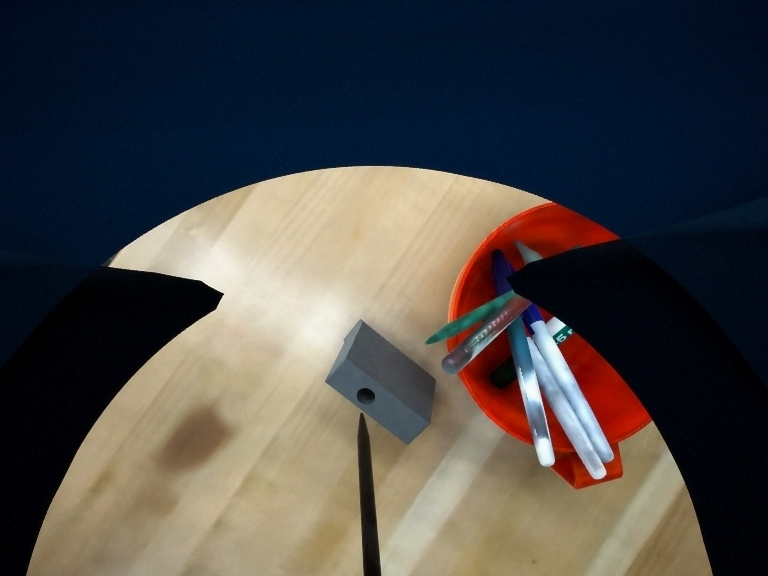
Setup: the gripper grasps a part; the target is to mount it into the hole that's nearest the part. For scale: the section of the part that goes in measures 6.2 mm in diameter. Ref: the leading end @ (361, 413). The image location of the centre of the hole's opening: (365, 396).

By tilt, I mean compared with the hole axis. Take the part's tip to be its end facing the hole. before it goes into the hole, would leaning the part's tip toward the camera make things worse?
no
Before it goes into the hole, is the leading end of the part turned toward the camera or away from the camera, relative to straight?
away
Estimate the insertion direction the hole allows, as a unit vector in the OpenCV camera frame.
[0.16, -0.35, 0.92]
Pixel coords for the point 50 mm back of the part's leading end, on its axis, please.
(366, 479)
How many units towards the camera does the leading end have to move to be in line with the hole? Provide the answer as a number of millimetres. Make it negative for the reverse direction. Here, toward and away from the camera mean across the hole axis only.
-3.4
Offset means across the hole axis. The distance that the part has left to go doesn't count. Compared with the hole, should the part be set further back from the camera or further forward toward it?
Further back
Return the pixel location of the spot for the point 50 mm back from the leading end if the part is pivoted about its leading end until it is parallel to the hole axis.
(339, 479)
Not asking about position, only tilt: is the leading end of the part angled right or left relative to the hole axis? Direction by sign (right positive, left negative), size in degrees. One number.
-13
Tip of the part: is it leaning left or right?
Left.
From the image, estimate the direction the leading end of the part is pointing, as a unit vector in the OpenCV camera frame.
[-0.08, -0.35, 0.93]
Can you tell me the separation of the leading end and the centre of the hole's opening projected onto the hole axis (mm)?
21.3 mm
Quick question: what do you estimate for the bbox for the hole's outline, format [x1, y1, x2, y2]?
[356, 388, 375, 404]
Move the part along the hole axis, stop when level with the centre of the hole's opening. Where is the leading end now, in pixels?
(369, 392)
